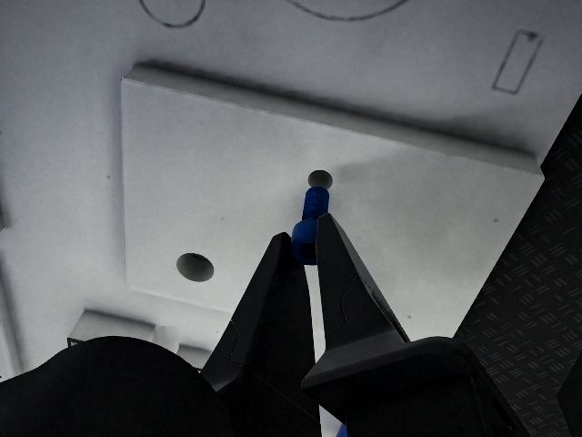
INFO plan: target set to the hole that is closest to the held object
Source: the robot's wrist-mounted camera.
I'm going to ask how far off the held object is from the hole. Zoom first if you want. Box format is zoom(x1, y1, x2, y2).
zoom(250, 160, 400, 310)
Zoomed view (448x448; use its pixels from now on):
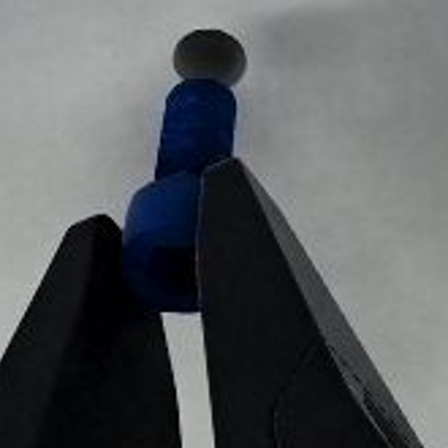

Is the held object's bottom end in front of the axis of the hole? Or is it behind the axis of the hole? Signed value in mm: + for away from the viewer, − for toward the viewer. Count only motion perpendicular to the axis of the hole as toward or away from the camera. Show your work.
Leading end at (201, 102), hole at (209, 61)
Gap along the axis ≈ 12.8 mm
Pushed straight in, it lands at (211, 44)
Its miss has a component of 16.9 px toward the viewer
Scale that way ≈ 6.84 px/mm
Offset = 16.9 / 6.84 = 2.5 mm
Answer: -2.5

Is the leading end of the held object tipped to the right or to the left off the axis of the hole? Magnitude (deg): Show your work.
Leading end at (201, 102)
20 mm back along its center line: (187, 217)
If it were straight, that would be at (182, 209)
The difference has a component of 5.5 px to the right
At about 9.41 px/mm, that's 5.5 / 9.41 = 0.6 mm
Its tail end leans asin(0.6 / 20) = 2° that way, so its leading end points to the left
Answer: 2° left

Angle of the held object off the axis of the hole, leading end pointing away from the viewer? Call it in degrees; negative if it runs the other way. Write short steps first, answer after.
Leading end at (201, 102)
20 mm back along its center line: (187, 217)
If it were straight, that would be at (182, 209)
The difference has a component of 7.9 px away from the viewer
At about 7.31 px/mm, that's 7.9 / 7.31 = 1.1 mm
Its tail end leans asin(1.1 / 20) = 3° that way, so its leading end points toward the viewer
Answer: -3
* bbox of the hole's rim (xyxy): [173, 30, 246, 90]
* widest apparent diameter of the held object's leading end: 72 px
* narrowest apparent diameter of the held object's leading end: 56 px
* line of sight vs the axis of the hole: 33°
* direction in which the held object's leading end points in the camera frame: [0.12, -0.65, 0.75]
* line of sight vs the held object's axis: 38°
